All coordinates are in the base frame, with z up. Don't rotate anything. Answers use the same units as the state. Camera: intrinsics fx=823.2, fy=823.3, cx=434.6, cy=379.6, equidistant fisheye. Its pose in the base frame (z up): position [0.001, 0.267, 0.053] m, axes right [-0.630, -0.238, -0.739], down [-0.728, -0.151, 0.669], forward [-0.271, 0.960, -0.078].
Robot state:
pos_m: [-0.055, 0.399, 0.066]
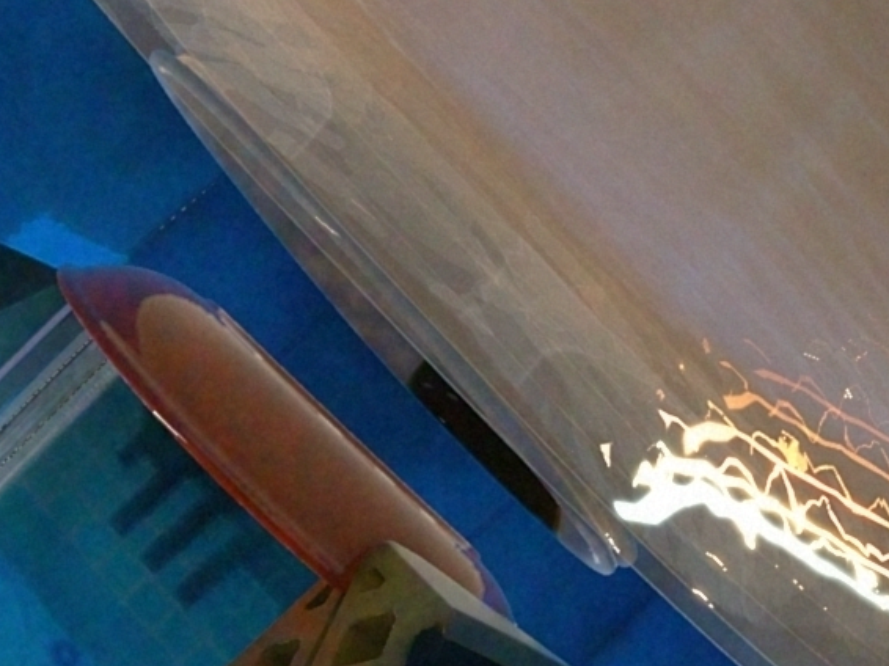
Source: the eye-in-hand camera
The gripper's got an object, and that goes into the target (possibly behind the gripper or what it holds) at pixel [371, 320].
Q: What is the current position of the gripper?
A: [-0.055, 0.399, 0.066]
